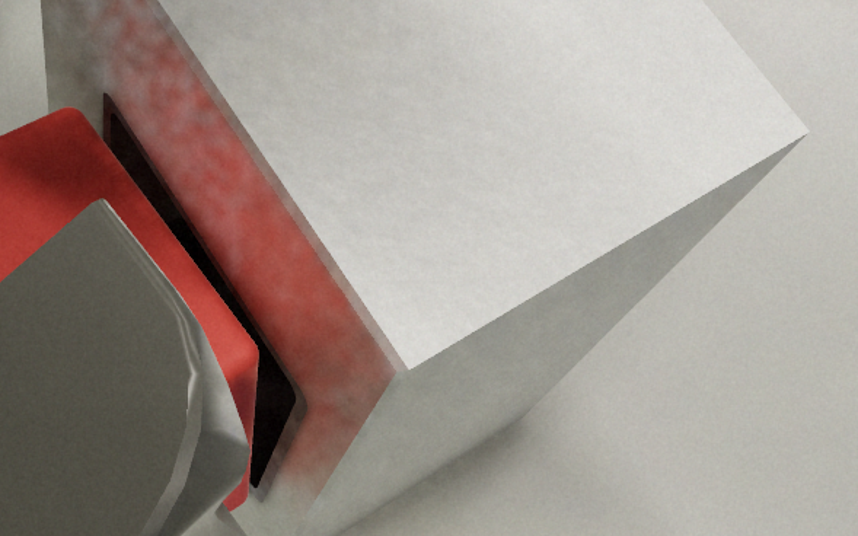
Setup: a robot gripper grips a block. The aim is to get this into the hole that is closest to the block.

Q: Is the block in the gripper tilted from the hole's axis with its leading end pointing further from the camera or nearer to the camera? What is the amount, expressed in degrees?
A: further, 1°

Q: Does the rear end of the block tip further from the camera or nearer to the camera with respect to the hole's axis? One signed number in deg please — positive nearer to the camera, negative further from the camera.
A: 1

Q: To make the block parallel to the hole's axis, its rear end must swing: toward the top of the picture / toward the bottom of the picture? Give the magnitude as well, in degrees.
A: up, 1°

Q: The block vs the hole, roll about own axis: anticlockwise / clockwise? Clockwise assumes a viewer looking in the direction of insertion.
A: anticlockwise

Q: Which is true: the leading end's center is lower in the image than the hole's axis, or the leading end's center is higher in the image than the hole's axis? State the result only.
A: higher

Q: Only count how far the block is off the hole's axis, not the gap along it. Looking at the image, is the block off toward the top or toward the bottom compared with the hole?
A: It's off toward the top of the image.

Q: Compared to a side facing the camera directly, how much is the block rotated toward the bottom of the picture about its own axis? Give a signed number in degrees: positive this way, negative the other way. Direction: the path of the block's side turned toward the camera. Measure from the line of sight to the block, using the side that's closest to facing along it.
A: -27

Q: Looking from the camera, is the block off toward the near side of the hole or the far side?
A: Near side

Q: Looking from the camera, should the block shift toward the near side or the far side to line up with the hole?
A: Far side

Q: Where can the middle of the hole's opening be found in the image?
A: (189, 316)

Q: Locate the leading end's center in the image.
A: (170, 311)

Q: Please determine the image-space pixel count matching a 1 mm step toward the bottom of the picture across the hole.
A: 8.7

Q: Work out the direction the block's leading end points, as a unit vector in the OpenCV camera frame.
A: [0.80, -0.45, 0.40]

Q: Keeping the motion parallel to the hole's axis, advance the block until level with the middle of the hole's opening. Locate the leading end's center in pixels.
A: (190, 300)
